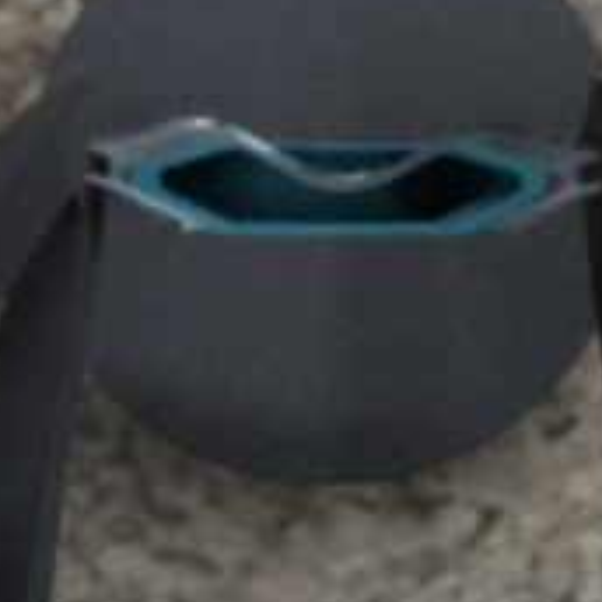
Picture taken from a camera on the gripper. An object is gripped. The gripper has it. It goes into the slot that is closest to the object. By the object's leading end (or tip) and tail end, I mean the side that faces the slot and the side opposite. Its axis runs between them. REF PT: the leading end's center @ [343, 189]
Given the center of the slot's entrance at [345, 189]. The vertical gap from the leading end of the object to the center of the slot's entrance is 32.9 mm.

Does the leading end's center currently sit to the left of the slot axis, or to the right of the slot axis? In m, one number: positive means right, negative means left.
-0.0061

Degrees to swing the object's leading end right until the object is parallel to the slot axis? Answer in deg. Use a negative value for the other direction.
-9

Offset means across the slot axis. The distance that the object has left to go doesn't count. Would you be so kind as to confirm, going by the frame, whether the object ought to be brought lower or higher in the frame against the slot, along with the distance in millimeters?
Lower, 1.4 mm

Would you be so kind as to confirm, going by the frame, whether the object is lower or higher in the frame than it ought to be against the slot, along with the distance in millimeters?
Higher, 1.4 mm

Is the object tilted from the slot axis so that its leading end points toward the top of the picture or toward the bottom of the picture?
down

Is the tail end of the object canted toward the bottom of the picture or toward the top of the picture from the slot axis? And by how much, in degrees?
up, 5°

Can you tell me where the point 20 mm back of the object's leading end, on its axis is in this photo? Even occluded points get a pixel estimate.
[344, 180]

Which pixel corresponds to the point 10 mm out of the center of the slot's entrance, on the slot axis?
[356, 192]

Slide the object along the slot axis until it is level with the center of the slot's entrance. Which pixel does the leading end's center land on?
[309, 181]

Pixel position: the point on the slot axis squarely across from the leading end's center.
[388, 199]
